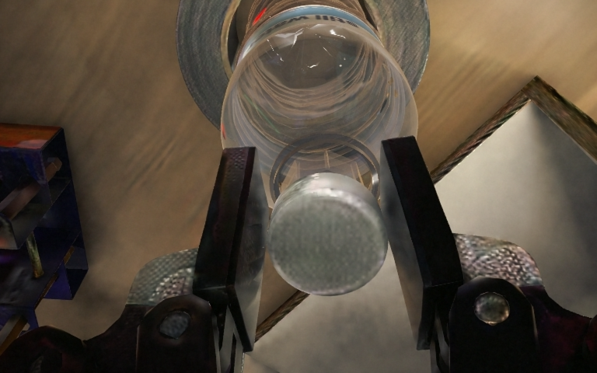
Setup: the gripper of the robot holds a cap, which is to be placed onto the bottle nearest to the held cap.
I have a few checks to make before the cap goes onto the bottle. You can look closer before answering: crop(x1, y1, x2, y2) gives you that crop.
crop(240, 100, 440, 300)
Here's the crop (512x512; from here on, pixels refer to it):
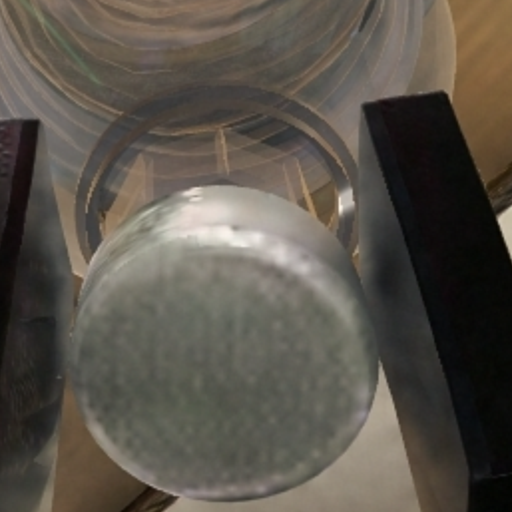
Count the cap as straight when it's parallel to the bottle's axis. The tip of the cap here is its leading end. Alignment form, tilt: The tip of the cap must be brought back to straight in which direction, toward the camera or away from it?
The tip must be brought back 6° toward the camera.
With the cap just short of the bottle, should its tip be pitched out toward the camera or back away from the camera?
Out toward the camera
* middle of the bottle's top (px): (215, 263)
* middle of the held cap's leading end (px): (221, 320)
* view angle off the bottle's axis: 33°
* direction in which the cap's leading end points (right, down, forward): [0.01, -0.42, 0.91]
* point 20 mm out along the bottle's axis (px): (227, 394)
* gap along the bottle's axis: 9.0 mm
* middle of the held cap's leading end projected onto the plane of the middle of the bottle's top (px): (216, 265)
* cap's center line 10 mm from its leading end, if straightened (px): (228, 389)
